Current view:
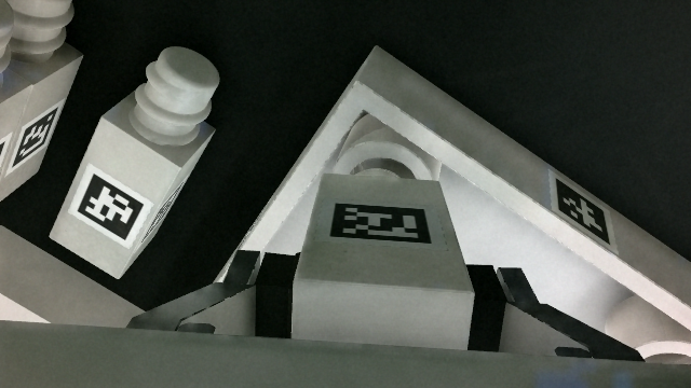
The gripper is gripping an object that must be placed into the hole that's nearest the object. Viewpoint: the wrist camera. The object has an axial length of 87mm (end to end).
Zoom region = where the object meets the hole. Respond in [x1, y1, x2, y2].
[190, 28, 550, 388]
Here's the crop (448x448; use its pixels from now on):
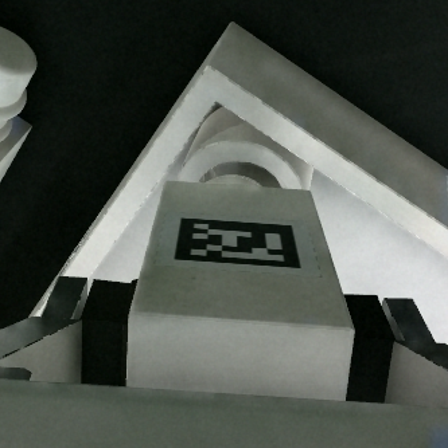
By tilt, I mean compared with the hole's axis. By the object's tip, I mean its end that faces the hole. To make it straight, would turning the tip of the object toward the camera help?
Yes
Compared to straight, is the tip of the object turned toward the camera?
No
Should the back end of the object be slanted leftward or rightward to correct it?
It should be slanted leftward.
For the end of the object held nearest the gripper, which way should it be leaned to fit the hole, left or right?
left
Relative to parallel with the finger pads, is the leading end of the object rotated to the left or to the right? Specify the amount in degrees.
1.1° right
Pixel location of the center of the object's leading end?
(232, 213)
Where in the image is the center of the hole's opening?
(242, 204)
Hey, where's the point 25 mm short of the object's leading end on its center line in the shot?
(232, 251)
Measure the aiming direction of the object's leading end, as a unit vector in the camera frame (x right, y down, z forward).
[0.04, -0.31, 0.95]
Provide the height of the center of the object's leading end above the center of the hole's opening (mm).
4.8
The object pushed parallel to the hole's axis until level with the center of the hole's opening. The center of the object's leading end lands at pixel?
(235, 203)
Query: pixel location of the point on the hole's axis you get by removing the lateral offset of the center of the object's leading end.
(238, 214)
